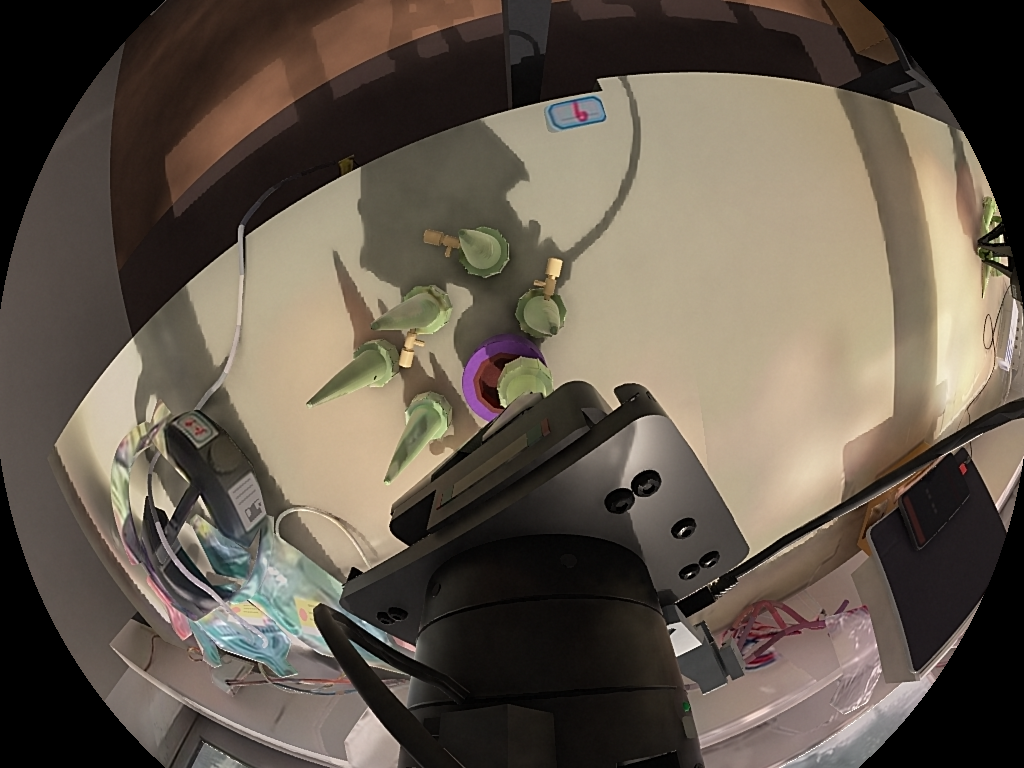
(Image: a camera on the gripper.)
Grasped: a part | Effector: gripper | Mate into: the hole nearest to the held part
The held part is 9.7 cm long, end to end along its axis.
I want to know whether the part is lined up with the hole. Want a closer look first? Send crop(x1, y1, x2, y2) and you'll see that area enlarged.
crop(470, 320, 620, 470)
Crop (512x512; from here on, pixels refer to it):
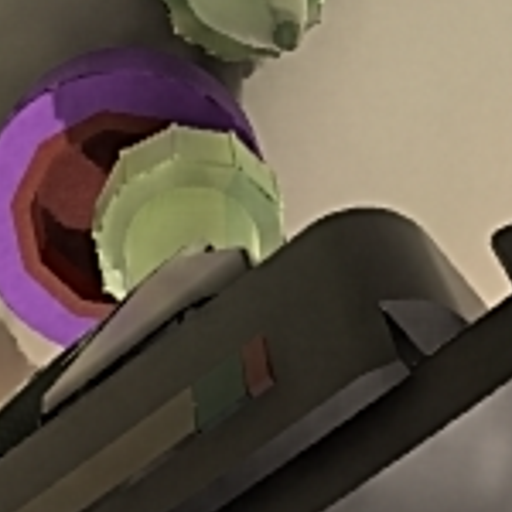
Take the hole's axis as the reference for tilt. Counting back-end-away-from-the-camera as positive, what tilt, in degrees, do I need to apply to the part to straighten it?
-7 degrees
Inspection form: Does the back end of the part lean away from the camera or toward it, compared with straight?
The back end leans 7° away from the camera.
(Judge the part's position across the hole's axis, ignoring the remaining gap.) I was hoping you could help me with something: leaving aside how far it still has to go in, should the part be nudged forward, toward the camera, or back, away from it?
back
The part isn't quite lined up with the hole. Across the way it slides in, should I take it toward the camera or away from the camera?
away
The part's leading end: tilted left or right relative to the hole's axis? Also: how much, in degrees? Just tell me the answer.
1 degree left
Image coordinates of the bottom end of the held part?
(189, 211)
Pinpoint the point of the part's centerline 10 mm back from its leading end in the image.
(191, 235)
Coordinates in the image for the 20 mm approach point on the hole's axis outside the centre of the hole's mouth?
(118, 255)
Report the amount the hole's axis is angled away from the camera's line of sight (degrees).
16
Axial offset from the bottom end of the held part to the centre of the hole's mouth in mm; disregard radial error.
4.6 mm
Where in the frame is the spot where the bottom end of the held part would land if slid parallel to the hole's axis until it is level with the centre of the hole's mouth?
(188, 204)
